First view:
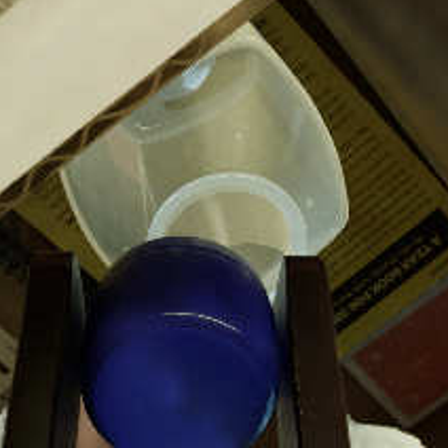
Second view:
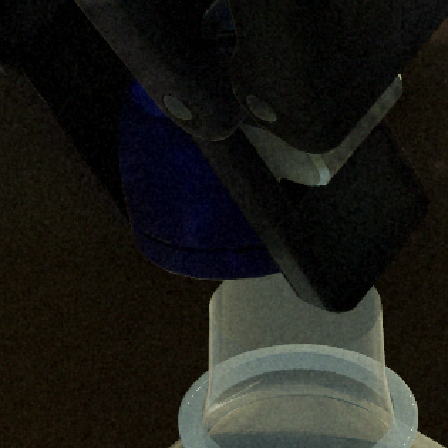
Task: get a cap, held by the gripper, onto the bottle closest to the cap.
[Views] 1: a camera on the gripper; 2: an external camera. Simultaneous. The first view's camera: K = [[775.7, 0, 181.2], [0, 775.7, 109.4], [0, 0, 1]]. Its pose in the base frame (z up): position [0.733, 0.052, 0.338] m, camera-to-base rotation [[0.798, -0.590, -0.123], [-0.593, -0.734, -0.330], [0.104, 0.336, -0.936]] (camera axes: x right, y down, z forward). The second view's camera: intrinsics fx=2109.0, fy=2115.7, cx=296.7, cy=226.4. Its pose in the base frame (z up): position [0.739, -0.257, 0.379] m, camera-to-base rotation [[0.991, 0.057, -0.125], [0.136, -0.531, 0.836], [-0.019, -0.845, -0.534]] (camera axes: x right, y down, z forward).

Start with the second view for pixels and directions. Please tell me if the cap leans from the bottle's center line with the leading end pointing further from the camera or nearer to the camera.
nearer
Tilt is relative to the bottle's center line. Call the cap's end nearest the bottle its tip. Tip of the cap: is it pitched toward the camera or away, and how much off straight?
Toward, 4°
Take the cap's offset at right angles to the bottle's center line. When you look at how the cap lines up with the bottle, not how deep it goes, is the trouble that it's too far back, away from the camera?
Yes
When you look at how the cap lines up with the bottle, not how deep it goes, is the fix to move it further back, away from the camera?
No
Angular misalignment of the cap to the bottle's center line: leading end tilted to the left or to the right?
right
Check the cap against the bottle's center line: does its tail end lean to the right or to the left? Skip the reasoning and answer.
left
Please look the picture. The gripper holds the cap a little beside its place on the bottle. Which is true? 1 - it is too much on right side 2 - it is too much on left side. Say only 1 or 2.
2
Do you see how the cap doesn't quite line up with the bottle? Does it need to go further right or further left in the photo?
It needs to go further right.
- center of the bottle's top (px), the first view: (243, 299)
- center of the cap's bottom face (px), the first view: (181, 310)
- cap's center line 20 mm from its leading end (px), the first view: (180, 390)
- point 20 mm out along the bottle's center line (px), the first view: (266, 371)
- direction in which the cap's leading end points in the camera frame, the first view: [0.01, -0.35, 0.94]
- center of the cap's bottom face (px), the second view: (245, 227)
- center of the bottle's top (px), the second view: (295, 305)
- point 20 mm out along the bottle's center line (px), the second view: (292, 176)
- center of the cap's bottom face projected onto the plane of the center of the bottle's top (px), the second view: (246, 263)
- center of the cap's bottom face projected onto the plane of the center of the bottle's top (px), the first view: (177, 291)
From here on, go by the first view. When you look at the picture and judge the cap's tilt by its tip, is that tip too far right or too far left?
The tip is too far right.
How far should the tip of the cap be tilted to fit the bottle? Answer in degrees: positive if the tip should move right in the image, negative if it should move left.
-6°
